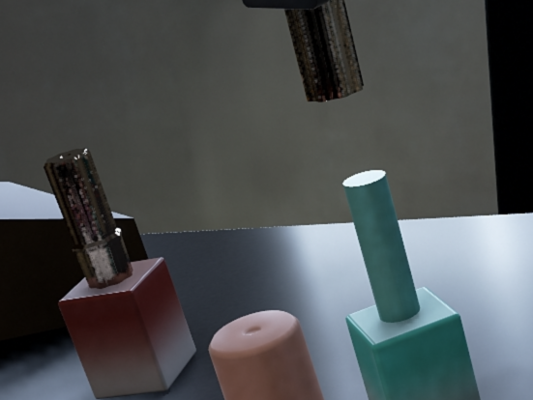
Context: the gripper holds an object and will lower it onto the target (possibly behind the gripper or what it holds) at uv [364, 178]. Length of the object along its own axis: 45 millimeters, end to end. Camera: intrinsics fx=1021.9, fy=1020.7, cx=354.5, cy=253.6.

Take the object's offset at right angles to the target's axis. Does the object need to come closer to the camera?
No.

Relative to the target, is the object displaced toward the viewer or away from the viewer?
Toward the viewer

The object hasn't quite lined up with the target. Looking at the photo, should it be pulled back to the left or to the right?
It should be pulled back to the right.

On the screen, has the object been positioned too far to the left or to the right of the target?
It has been positioned too far to the left.
